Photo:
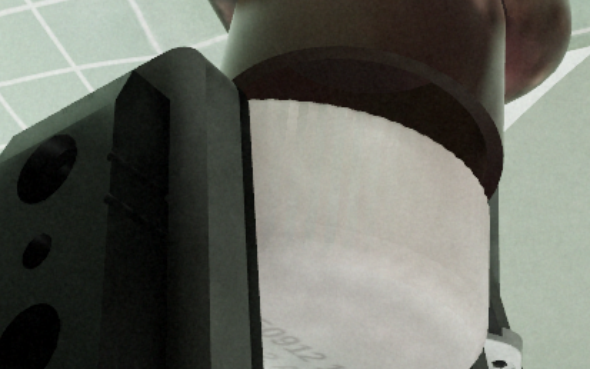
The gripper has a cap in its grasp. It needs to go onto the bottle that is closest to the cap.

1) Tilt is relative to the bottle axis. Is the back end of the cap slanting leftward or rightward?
It slants rightward.

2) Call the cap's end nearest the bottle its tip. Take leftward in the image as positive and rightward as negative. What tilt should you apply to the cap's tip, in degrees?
-2°

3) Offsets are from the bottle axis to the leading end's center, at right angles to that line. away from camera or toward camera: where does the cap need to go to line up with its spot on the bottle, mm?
toward camera, 0.6 mm

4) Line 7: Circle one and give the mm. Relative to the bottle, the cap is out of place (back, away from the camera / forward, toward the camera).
Back, away from the camera, 0.6 mm

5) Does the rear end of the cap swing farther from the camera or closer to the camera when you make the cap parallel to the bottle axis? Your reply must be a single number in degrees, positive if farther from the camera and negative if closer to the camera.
-9

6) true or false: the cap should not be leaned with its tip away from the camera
false
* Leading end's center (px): (298, 206)
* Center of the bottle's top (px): (351, 157)
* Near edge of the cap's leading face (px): (310, 98)
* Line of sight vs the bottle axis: 49°
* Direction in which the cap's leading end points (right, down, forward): [0.09, -0.79, 0.60]
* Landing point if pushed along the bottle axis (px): (306, 155)
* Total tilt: 10°
